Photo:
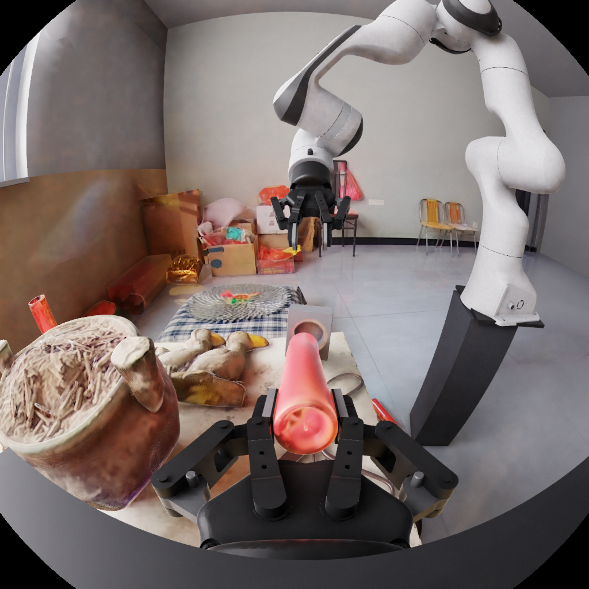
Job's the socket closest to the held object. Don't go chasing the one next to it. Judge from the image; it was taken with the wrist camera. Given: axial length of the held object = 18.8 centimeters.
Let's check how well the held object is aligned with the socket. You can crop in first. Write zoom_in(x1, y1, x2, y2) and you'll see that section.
zoom_in(240, 300, 360, 420)
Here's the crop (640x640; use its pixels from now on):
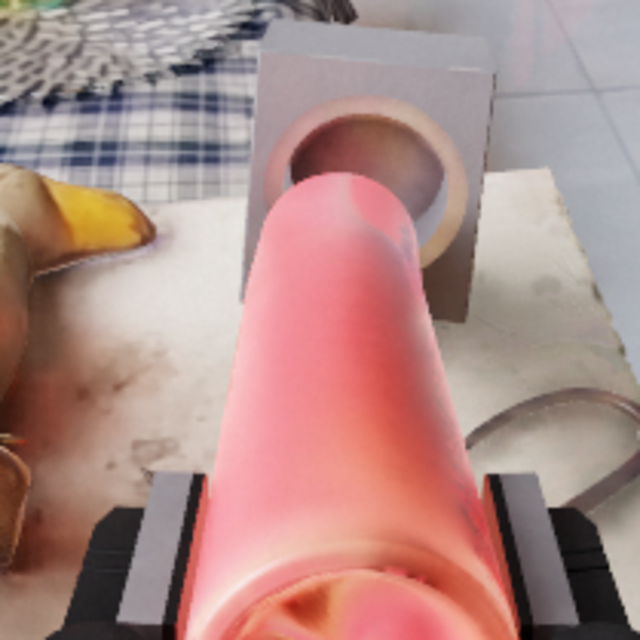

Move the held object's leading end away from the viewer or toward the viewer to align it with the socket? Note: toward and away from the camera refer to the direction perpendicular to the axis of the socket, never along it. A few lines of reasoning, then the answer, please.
Leading end at (338, 246), socket at (365, 191)
Gap along the axis ≈ 4.4 mm
Pushed straight in, it lands at (339, 240)
Its miss has a component of 50.9 px away from the viewer
Scale that way ≈ 3.93 px/mm
Offset = 50.9 / 3.93 = 13.0 mm
Final answer: toward

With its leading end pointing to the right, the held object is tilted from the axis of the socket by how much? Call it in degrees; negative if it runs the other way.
-3

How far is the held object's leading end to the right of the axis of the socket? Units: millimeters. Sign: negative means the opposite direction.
-5.1
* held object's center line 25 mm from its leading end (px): (340, 275)
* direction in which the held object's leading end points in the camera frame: [0.02, -0.05, 1.00]
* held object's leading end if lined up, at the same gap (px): (364, 197)
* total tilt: 7°
